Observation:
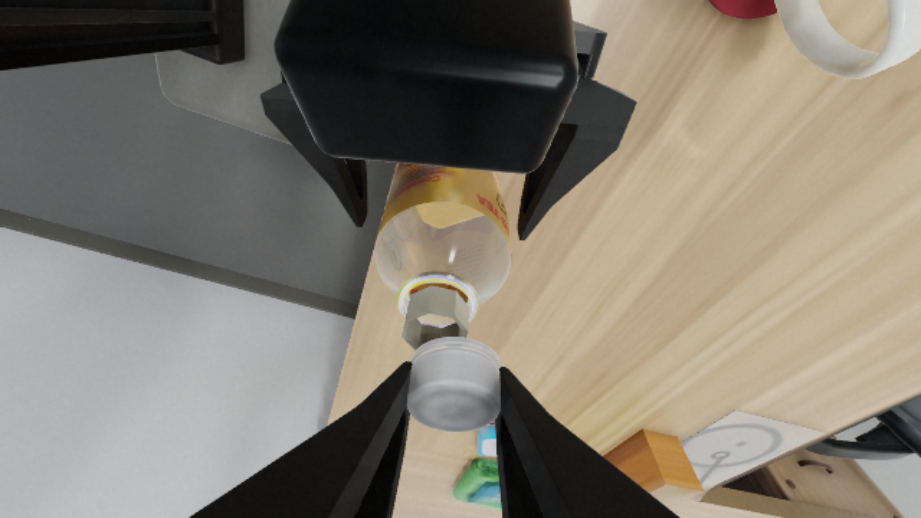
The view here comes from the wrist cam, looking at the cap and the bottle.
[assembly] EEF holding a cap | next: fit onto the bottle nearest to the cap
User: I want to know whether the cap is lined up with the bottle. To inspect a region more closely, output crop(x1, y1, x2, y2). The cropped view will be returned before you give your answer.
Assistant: crop(380, 290, 570, 480)
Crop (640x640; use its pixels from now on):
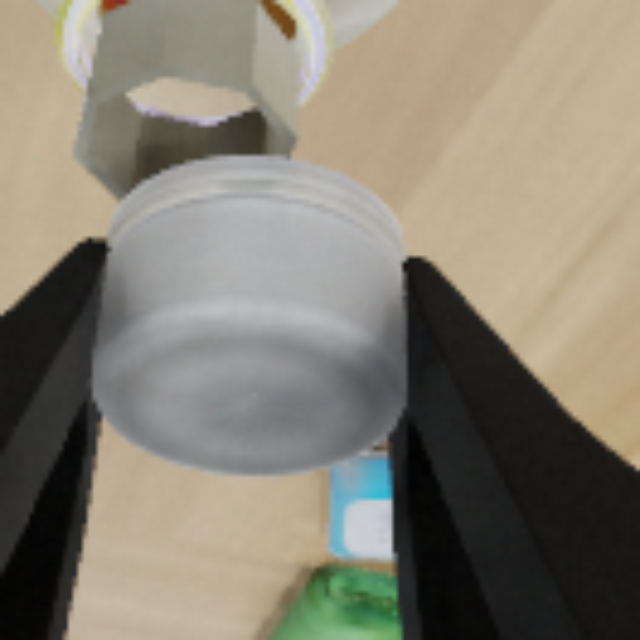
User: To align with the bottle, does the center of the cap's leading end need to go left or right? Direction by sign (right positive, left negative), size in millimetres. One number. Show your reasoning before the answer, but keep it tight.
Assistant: Leading end at (255, 251), bottle at (184, 147)
Gap along the axis ≈ 9.2 mm
Pushed straight on, it lands at (258, 178)
Its miss has a component of 76.4 px right
Scale that way ≈ 9.45 px/mm
Offset = 76.4 / 9.45 = 8.1 mm
Answer: -8.1
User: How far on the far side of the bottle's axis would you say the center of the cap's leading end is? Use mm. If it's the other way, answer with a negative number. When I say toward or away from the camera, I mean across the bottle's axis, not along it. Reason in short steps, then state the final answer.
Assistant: Leading end at (255, 251), bottle at (184, 147)
Gap along the axis ≈ 9.2 mm
Pushed straight on, it lands at (258, 178)
Its miss has a component of 25.8 px farther from the camera
Scale that way ≈ 6.22 px/mm
Offset = 25.8 / 6.22 = 4.1 mm
Answer: 4.1
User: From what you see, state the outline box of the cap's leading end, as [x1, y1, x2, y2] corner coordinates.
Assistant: [106, 154, 405, 334]
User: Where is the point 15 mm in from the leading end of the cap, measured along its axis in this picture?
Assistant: (248, 396)
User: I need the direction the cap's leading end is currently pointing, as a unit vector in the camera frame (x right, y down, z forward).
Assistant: [0.03, -0.60, 0.80]
